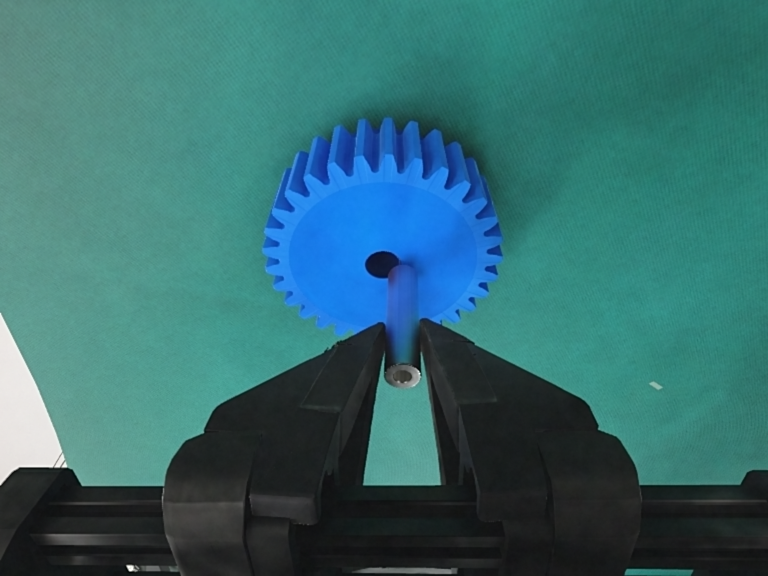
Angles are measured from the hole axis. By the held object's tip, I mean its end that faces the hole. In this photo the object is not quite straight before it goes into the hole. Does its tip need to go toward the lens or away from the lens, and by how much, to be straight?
Toward the lens, 5°
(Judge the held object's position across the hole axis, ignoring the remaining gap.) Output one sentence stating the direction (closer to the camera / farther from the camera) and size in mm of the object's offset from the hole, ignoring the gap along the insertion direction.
The object is 2.7 mm farther from the camera.
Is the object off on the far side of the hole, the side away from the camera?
Yes
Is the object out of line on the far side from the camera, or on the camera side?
On the far side from the camera, 2.7 mm.
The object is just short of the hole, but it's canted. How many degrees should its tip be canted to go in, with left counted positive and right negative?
+2°
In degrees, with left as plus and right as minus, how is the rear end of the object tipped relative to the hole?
+2°
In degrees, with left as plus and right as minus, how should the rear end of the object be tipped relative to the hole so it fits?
-2°
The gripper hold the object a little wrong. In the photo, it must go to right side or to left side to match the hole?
Left side
